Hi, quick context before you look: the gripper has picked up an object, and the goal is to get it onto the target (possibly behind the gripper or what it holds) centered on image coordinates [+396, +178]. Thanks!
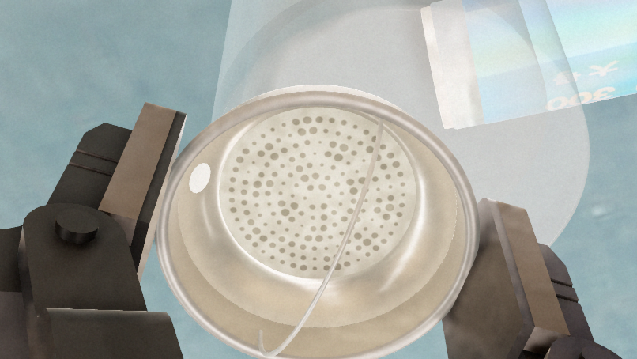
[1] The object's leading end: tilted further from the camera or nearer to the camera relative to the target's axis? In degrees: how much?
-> Further, 8°
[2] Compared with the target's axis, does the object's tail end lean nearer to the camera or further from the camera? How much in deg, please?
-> Nearer, 8°
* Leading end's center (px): (317, 196)
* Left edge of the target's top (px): (207, 185)
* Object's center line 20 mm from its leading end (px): (315, 260)
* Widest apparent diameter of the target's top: 383 px
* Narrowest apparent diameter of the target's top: 305 px
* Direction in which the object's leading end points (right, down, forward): [0.03, -0.52, 0.85]
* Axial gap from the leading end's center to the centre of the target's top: 4.7 mm
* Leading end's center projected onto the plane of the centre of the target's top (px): (317, 180)
